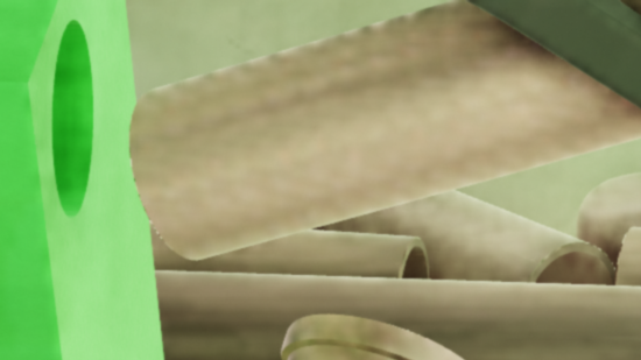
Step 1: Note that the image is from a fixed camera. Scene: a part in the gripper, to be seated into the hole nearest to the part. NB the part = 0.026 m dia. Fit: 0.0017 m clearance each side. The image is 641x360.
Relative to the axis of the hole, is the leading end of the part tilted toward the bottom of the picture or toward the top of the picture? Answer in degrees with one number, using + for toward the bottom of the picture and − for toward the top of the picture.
15
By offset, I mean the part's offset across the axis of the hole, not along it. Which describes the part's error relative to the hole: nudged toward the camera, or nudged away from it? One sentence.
It's nudged toward the camera.
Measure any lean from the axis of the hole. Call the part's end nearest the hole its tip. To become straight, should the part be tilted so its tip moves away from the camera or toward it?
It should be tilted so its tip moves toward the camera.
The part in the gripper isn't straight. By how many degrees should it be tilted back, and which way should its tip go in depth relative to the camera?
18°, tip toward the camera
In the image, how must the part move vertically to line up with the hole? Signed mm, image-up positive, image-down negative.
+8.0 mm
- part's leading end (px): [175, 174]
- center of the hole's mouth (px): [73, 119]
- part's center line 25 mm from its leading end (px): [322, 132]
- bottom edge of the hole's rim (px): [71, 218]
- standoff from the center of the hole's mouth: 15.7 mm
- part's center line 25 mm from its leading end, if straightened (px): [342, 178]
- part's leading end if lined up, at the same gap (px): [177, 120]
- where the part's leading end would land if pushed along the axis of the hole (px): [70, 172]
